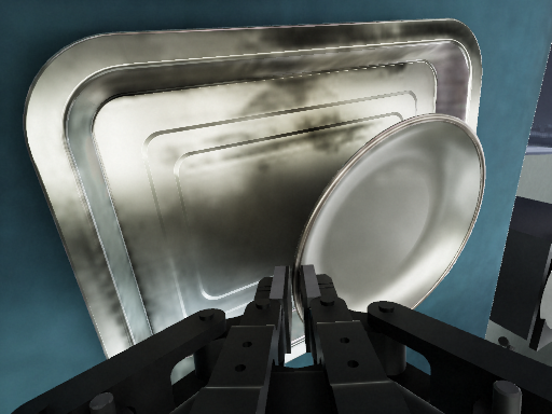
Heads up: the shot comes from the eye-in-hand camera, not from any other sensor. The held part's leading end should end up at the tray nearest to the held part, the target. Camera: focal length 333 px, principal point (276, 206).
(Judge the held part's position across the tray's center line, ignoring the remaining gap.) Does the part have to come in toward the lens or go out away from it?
in
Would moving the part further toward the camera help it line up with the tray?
Yes
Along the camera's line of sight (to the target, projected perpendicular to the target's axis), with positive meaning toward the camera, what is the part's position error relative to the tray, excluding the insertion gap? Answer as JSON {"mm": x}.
{"mm": -31.8}
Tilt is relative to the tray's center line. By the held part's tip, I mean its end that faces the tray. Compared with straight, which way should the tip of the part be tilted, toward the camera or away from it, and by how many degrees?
Away from the camera, 5°
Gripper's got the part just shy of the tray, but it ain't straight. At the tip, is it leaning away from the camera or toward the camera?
Toward
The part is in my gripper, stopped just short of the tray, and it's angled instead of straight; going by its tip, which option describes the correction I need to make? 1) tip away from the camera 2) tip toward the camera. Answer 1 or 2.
1
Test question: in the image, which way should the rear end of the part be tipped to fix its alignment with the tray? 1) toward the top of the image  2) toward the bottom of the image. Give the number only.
1
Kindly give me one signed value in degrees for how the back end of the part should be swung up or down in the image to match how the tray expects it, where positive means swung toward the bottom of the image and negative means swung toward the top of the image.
-7°
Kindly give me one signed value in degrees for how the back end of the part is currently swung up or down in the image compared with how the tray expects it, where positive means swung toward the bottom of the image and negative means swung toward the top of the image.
+7°
